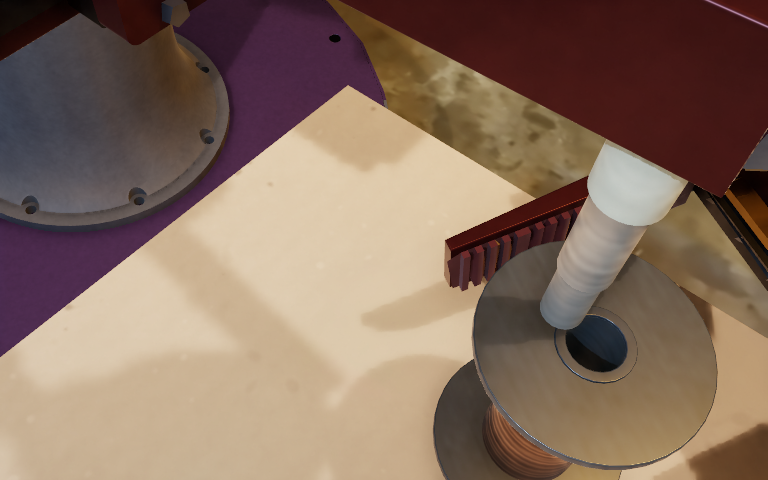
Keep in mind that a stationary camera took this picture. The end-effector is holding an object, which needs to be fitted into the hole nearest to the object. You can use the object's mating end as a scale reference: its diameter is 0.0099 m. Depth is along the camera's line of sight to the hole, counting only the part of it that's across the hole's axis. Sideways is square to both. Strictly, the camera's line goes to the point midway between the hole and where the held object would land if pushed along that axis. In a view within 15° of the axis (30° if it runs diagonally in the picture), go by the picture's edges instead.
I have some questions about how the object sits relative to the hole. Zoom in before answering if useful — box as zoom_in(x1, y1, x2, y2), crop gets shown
zoom_in(430, 190, 670, 430)
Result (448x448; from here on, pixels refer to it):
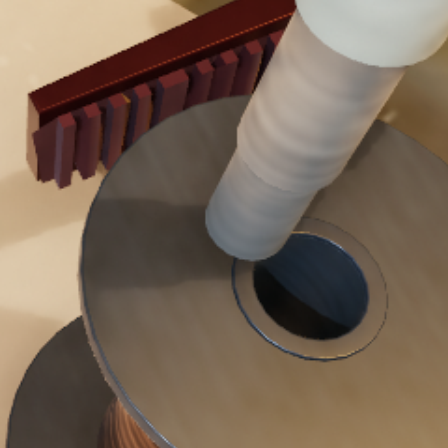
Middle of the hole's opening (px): (310, 285)
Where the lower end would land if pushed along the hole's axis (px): (237, 238)
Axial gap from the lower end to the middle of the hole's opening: 2.9 mm
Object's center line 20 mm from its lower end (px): (293, 139)
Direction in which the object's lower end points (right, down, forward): [-0.08, 0.55, 0.83]
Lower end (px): (244, 227)
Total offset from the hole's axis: 10.1 mm
